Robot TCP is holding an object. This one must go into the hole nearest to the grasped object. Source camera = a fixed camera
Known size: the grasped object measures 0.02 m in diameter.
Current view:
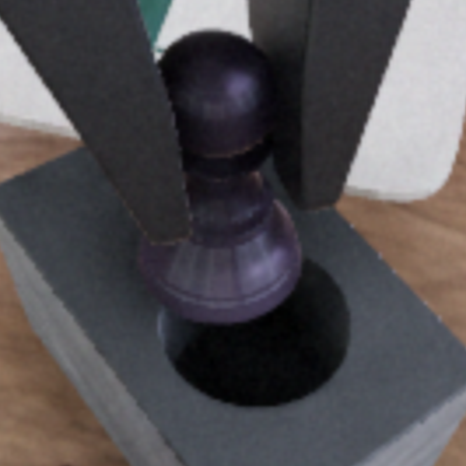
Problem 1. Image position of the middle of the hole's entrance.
[256, 320]

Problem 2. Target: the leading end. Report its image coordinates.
[221, 258]

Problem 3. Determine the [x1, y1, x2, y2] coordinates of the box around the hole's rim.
[159, 243, 351, 406]

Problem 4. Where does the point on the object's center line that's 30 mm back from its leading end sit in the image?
[214, 57]

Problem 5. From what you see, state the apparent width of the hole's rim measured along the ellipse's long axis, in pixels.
193 px

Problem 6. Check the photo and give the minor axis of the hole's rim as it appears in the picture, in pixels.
163 px

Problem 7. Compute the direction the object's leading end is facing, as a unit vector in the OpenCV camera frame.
[-0.10, 0.53, 0.84]

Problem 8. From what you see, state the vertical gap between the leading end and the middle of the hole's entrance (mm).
0.8 mm

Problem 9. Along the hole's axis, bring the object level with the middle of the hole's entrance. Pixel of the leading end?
[221, 262]

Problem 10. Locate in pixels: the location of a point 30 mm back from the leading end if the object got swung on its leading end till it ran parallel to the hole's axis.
[221, 68]

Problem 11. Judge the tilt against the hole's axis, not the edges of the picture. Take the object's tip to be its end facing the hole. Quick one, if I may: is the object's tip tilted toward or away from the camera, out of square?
Toward

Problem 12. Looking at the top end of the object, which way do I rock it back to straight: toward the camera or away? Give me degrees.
Toward the camera, 3°

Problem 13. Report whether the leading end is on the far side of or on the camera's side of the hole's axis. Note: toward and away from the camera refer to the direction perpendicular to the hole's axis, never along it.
far side
